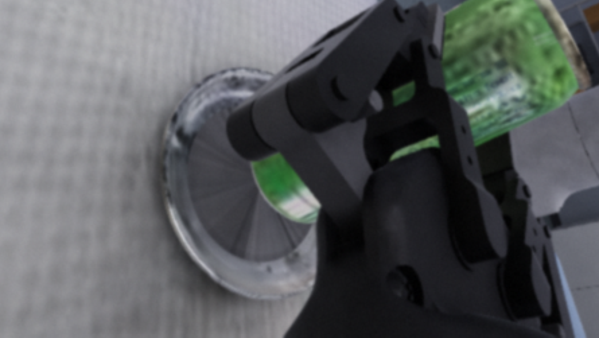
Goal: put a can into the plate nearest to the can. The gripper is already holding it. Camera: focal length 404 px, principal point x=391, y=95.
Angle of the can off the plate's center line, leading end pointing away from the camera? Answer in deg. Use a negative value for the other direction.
-8.5
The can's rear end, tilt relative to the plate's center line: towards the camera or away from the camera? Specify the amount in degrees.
away, 8.5°
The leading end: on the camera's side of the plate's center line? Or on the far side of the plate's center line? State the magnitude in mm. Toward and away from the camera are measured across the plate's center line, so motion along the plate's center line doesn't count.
camera's side, 21.5 mm
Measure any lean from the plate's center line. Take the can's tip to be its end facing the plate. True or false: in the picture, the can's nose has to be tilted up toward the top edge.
True
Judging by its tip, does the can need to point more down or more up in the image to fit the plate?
up
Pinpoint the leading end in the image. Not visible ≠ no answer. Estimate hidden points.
x=286, y=173
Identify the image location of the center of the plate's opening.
x=277, y=172
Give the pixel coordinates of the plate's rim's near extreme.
x=175, y=212
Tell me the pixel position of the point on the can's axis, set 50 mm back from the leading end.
x=365, y=130
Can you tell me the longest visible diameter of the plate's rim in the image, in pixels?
227 px
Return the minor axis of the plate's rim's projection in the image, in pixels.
173 px
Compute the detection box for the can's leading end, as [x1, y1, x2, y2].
[248, 128, 318, 221]
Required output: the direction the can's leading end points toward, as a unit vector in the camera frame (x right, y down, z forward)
[-0.83, 0.46, 0.31]
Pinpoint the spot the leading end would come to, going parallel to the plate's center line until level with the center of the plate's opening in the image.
x=250, y=187
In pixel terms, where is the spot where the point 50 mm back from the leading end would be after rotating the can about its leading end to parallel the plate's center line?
x=362, y=142
